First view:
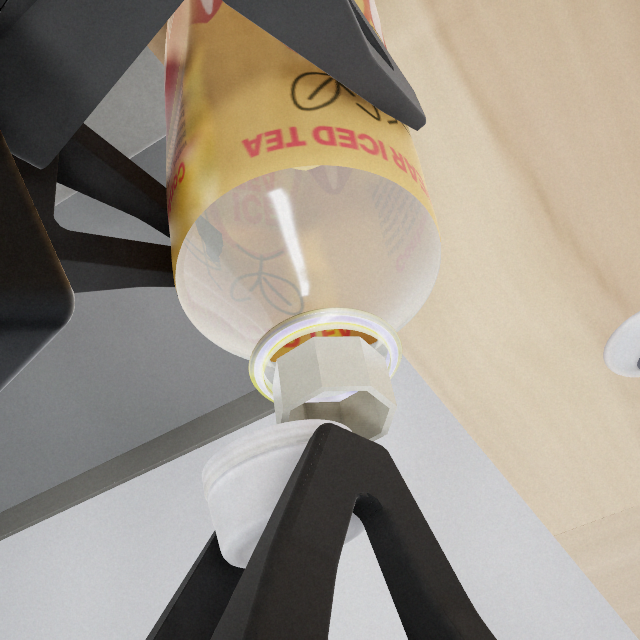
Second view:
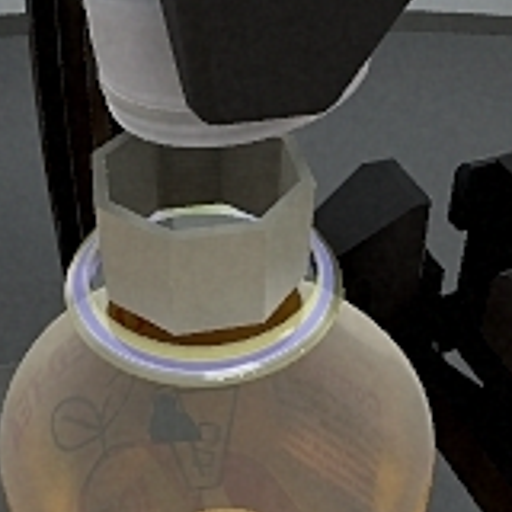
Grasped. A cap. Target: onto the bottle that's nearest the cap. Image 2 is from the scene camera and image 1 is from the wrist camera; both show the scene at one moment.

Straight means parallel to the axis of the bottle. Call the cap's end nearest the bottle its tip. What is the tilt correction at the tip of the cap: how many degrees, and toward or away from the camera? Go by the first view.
9° away from the camera

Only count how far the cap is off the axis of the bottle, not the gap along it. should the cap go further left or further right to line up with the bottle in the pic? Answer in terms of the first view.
further right

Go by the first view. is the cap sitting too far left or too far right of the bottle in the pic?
too far left

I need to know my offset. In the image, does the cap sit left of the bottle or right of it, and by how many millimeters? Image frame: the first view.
Left of it, 12.1 mm

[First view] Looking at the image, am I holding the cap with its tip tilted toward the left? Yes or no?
Yes

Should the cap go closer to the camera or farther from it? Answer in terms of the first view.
Closer

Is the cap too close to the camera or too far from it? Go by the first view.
Too far

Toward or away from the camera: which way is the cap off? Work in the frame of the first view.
Away from the camera
